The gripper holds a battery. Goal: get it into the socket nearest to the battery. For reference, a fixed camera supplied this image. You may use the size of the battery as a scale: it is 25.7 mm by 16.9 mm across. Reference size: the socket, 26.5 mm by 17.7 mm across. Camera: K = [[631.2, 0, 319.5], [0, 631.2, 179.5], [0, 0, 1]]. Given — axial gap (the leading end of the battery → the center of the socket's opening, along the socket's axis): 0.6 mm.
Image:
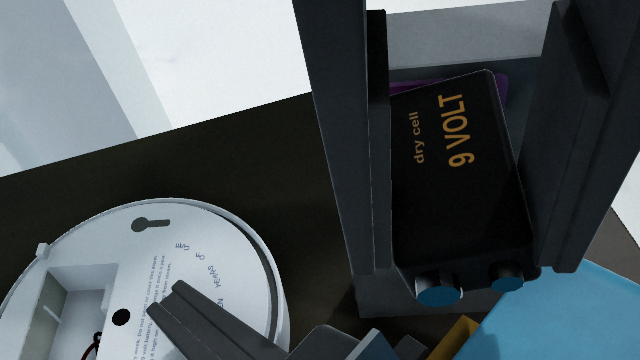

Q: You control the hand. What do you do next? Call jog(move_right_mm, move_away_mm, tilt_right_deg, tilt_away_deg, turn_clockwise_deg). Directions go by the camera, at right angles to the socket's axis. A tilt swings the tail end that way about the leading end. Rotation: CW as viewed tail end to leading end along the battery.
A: jog(-0.8, 2.3, 0, 0, 15)
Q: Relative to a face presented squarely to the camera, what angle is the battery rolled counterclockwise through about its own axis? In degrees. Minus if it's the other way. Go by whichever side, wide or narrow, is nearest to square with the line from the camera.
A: 6
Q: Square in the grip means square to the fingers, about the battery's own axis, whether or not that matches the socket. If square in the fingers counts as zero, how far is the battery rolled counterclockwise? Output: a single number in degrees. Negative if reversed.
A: 16
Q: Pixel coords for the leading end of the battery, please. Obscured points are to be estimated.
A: (441, 104)
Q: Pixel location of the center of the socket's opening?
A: (438, 110)
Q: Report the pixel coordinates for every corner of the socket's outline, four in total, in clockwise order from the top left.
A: (380, 87), (500, 77), (492, 131), (383, 140)
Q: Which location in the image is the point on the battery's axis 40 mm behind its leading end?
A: (466, 253)
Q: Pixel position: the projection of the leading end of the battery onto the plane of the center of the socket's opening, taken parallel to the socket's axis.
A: (440, 103)
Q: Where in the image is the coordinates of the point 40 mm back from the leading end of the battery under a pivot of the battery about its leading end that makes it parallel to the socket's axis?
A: (466, 253)
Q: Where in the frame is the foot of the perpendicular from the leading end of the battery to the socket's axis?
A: (439, 112)
